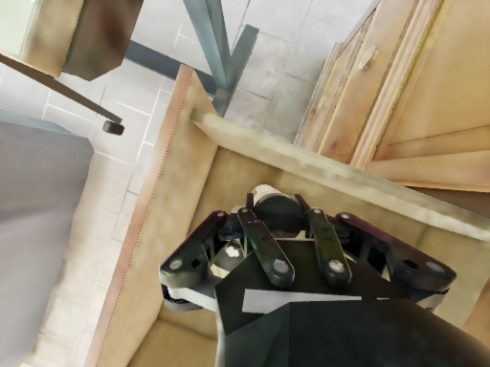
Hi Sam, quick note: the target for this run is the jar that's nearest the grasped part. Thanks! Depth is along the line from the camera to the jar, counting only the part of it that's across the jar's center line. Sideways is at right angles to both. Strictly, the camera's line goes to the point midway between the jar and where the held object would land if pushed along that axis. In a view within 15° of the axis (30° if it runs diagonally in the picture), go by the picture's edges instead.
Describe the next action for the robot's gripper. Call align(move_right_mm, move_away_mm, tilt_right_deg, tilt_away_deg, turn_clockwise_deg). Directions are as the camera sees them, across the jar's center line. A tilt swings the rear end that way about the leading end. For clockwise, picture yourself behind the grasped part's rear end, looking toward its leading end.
align(0.2, 0.4, 0, -5, 0)
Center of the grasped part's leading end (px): (275, 215)
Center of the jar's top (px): (272, 210)
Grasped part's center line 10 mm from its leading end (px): (277, 219)
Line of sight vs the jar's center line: 16 deg
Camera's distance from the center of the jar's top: 17.1 cm
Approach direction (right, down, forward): [0.03, -0.07, 1.00]
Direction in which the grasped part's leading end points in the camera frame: [-0.01, -0.14, 0.99]
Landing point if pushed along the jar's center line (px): (271, 210)
